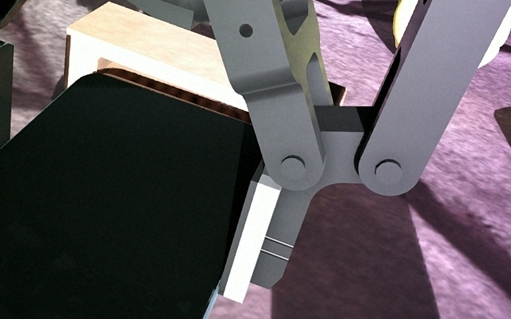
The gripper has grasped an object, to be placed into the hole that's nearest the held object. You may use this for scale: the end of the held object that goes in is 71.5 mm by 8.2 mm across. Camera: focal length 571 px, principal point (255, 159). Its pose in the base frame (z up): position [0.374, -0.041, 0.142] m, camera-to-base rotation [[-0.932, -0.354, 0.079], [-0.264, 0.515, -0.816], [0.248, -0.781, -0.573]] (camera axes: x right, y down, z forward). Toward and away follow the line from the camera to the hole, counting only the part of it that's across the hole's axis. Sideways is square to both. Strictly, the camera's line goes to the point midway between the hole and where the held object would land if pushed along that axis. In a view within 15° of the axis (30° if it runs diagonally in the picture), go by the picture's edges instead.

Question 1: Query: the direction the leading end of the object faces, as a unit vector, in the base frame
[0.00, -1.00, 0.08]

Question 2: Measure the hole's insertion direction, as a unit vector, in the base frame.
[0.00, -1.00, 0.00]

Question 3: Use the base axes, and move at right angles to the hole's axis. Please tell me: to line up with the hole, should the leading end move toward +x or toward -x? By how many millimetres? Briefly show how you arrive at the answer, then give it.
Move to the right ≈ 0.0 mm, along [-0.92, 0.00, -0.39]
Move away from the viewer ≈ -0.1 mm, along [0.39, 0.00, -0.92]
x: 0.0 × -0.92 + -0.1 × 0.39 = 0.0 mm
Answer: 0.0 mm

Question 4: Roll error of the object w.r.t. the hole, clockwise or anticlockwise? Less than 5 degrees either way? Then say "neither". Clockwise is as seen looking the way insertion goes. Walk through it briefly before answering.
Across its leading end, its midline runs from (103, 79) to (269, 138)
Matched to the hole, that would run from (103, 78) to (269, 140)
So it's rolled about 1° anticlockwise
Answer: neither

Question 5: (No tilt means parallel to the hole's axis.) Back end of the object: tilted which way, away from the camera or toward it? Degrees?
Away from the camera, 4°

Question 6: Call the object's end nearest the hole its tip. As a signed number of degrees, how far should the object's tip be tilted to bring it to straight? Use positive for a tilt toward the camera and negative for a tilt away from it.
-4°

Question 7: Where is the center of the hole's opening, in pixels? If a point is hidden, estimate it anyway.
(191, 102)

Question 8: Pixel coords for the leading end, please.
(185, 108)

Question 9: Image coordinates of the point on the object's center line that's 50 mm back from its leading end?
(117, 200)

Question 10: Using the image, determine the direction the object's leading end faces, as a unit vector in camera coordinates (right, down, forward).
[0.28, -0.57, 0.77]

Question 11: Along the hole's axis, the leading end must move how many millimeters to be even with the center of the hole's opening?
5.1 mm

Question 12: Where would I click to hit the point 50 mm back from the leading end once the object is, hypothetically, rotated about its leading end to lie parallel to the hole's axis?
(118, 189)

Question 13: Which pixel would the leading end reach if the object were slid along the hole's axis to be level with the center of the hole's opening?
(190, 102)
